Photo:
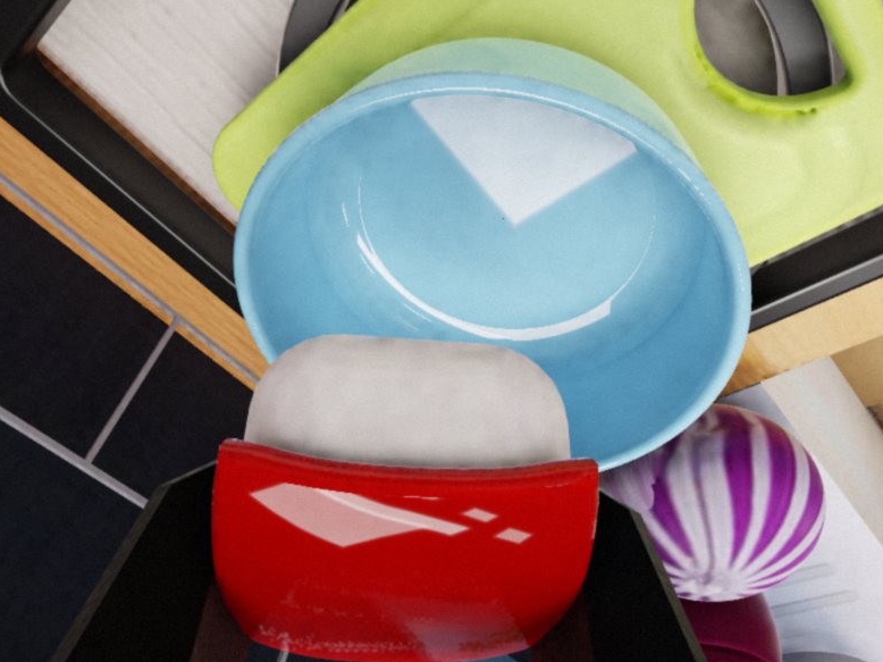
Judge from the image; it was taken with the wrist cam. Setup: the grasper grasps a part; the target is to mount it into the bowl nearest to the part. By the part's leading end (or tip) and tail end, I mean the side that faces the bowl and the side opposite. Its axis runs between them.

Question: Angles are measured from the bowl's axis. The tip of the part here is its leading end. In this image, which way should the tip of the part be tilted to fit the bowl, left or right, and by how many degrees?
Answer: Right, 10 degrees
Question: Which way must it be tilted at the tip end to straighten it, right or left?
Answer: right
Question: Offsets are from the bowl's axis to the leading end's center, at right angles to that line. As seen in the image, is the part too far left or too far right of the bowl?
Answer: Too far left
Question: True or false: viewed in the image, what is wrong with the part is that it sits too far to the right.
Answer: False
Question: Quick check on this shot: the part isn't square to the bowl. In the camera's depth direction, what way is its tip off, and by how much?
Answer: Toward the camera, 14°
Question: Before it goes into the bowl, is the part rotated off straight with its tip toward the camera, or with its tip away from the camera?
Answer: It's rotated with its tip toward the camera.
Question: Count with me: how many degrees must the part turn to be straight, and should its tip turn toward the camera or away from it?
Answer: 14 degrees, away from the camera.
